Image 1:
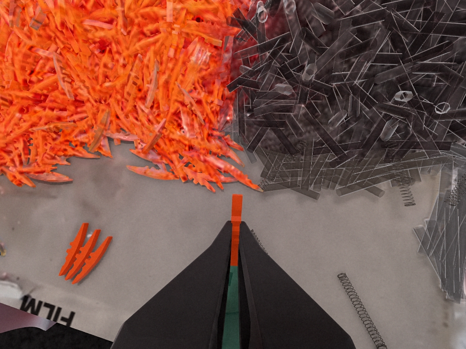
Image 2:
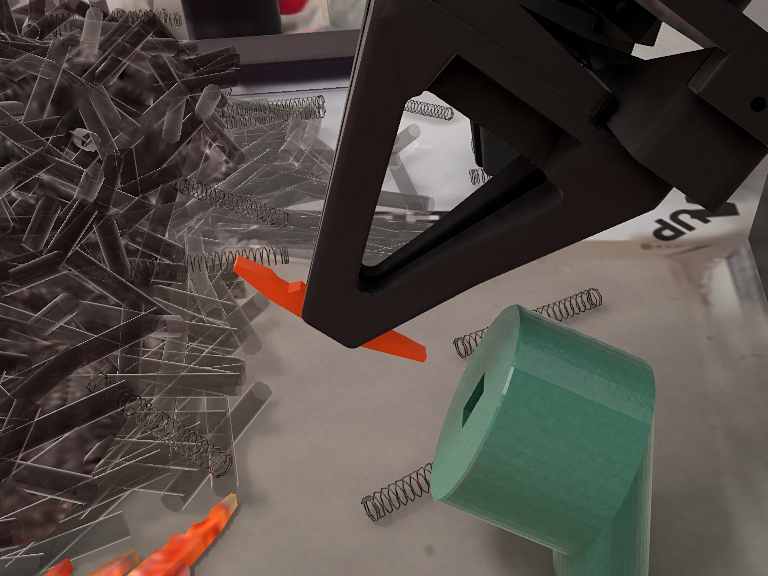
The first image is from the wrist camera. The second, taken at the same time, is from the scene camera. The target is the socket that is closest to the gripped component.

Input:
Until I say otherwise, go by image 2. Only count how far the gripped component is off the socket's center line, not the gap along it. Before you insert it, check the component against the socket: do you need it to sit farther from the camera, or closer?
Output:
Closer

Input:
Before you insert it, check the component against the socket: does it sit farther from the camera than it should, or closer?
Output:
Farther

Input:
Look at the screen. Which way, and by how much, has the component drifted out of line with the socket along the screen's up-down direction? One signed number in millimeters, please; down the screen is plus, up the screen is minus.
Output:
-5.2 mm

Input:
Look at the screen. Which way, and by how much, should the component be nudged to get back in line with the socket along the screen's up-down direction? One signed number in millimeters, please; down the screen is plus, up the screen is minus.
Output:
+5.2 mm

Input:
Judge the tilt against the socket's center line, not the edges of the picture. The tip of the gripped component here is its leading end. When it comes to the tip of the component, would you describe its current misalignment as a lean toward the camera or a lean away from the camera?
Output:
Away

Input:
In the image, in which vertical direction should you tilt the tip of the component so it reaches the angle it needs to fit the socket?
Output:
Up

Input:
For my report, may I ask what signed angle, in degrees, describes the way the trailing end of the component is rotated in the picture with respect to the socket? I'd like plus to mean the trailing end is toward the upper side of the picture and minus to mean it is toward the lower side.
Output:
+4°
